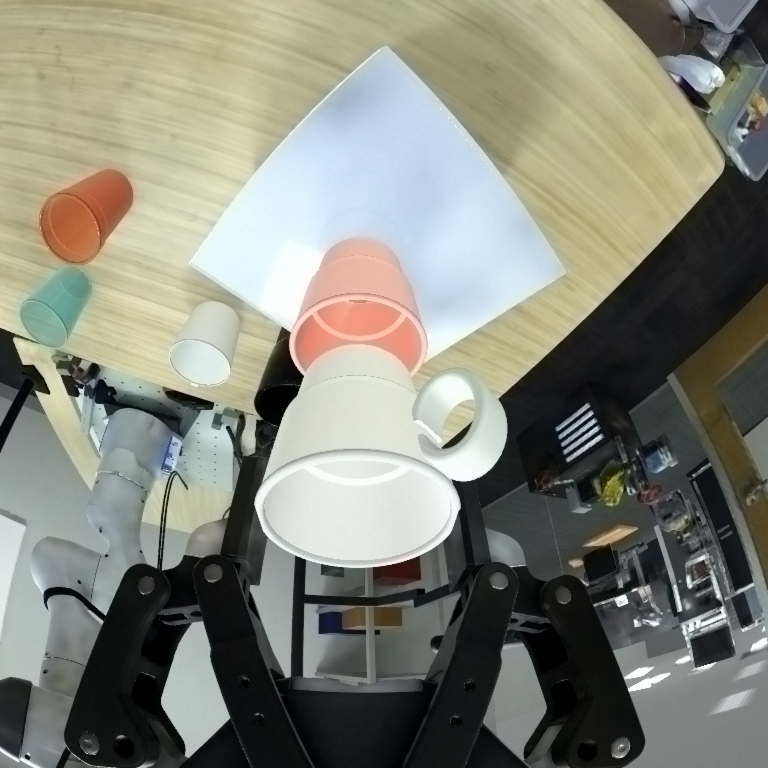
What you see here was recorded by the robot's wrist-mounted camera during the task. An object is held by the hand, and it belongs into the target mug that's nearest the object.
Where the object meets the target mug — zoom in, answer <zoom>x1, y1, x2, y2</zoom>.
<zoom>150, 260, 600, 710</zoom>
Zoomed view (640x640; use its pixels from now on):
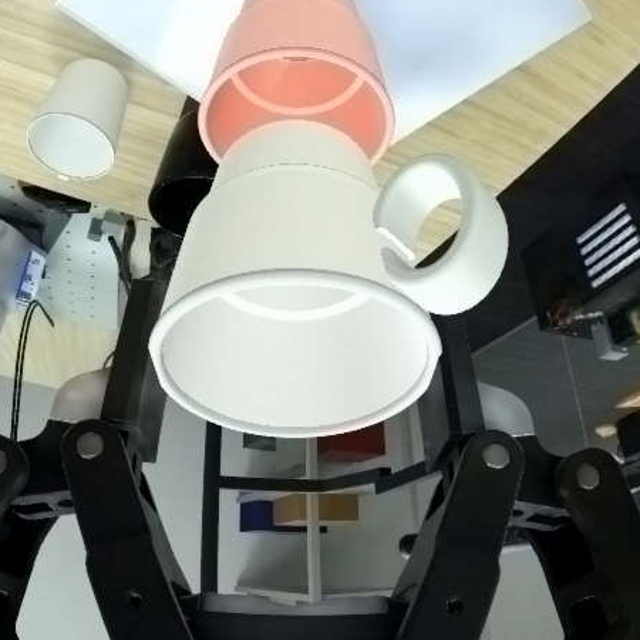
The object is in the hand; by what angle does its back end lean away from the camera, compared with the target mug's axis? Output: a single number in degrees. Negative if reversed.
-12
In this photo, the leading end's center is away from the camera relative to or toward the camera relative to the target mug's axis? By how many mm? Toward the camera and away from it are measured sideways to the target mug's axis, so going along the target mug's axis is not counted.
Away, 5 mm
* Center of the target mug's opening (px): [296, 130]
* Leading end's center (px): [295, 184]
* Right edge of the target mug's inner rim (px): [386, 132]
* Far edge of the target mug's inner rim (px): [295, 188]
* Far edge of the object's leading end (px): [294, 241]
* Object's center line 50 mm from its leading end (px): [294, 316]
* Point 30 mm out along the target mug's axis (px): [295, 206]
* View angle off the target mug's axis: 44°
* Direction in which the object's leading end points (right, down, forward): [-0.05, -0.60, 0.80]
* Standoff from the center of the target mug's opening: 18 mm
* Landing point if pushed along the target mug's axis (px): [295, 141]
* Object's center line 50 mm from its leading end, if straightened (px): [293, 339]
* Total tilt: 12°
